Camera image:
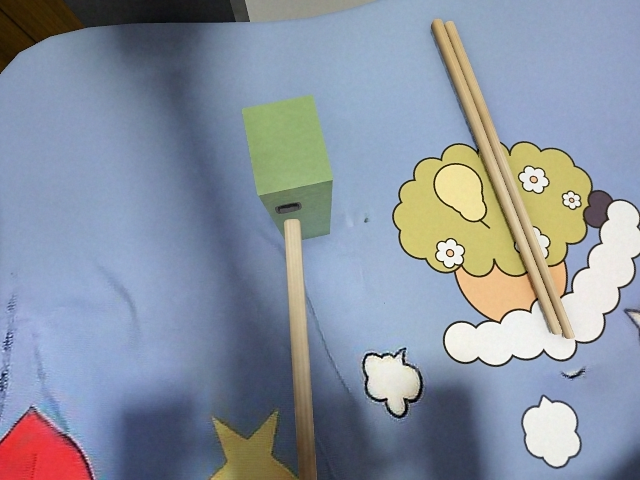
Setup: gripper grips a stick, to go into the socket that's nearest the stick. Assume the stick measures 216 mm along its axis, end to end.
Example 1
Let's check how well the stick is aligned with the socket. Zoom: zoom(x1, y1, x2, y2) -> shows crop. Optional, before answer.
zoom(250, 180, 370, 300)
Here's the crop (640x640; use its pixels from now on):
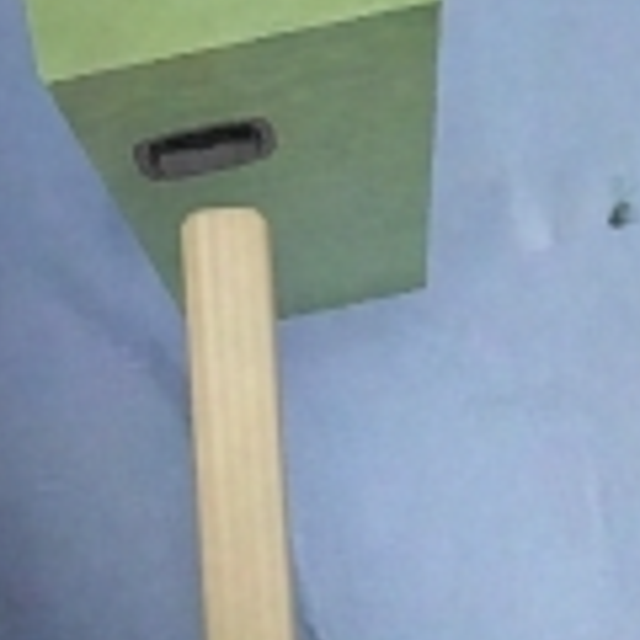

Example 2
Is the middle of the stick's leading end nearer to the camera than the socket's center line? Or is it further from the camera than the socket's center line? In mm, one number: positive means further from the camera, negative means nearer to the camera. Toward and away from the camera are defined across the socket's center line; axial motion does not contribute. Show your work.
Leading end at (224, 216), socket at (206, 150)
Gap along the axis ≈ 6.5 mm
Pushed straight in, it lands at (208, 134)
Its miss has a component of 15.3 px nearer to the camera
Scale that way ≈ 4.53 px/mm
Offset = 15.3 / 4.53 = 3.4 mm
Answer: -3.4

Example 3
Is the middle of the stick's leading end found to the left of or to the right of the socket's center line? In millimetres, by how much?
Right, 0.4 mm

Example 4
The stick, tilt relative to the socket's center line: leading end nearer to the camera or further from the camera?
Nearer

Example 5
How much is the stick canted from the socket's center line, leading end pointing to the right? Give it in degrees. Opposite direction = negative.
8

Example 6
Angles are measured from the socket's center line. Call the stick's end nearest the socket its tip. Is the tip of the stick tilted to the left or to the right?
The tip is tilted to the right.
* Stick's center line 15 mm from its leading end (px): (237, 419)
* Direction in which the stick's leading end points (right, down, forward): [-0.07, -0.99, 0.16]
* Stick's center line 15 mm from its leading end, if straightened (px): (265, 413)
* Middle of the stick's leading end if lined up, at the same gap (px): (222, 230)
